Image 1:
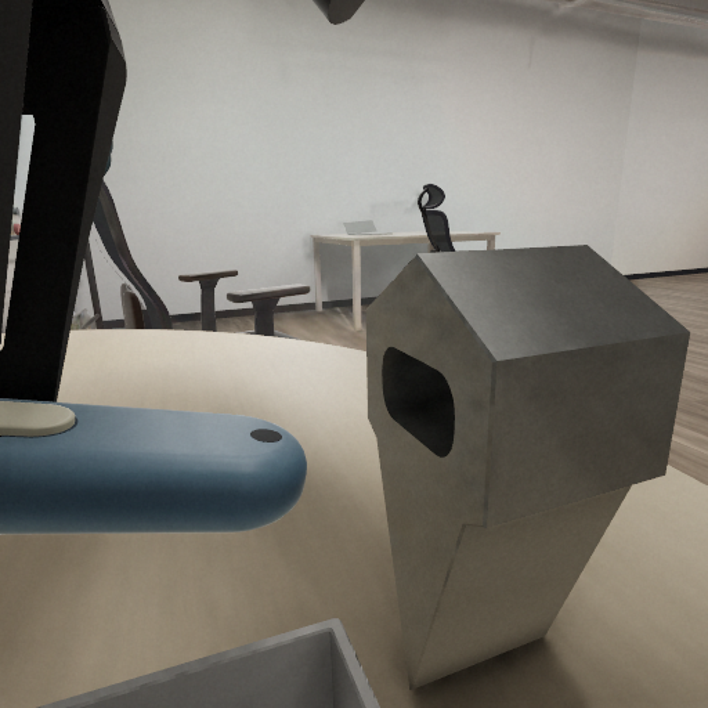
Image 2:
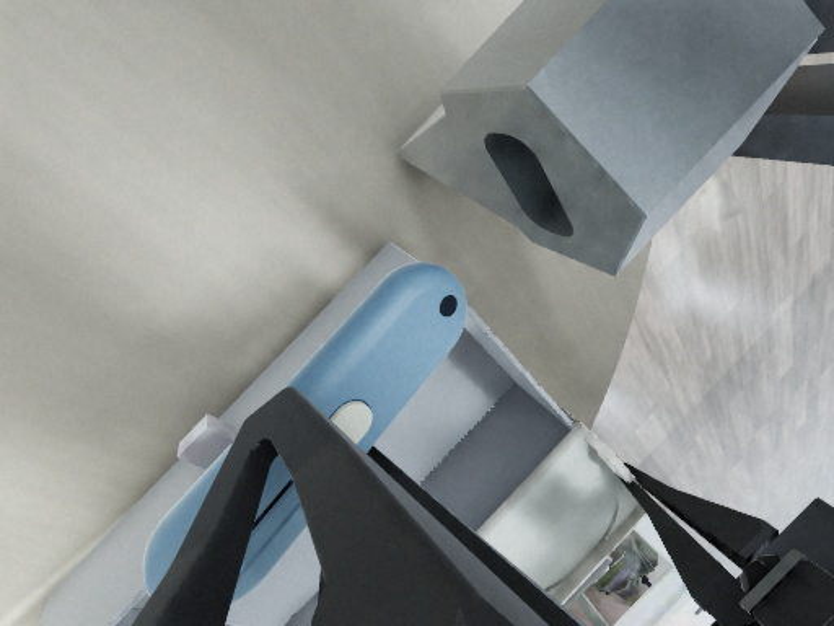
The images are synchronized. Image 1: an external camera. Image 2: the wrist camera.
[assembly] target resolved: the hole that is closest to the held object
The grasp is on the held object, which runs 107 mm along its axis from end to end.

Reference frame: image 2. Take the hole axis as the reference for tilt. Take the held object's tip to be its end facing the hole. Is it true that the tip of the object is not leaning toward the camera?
Yes
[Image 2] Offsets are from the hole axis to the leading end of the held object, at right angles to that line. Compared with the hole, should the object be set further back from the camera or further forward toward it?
Further forward
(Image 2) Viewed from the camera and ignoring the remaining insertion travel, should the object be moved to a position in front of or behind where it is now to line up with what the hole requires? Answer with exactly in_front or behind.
in_front
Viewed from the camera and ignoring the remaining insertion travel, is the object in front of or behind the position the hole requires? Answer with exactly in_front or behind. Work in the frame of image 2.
behind
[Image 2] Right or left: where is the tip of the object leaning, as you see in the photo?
left
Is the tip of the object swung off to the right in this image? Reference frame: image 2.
No.
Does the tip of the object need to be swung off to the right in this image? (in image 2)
Yes.
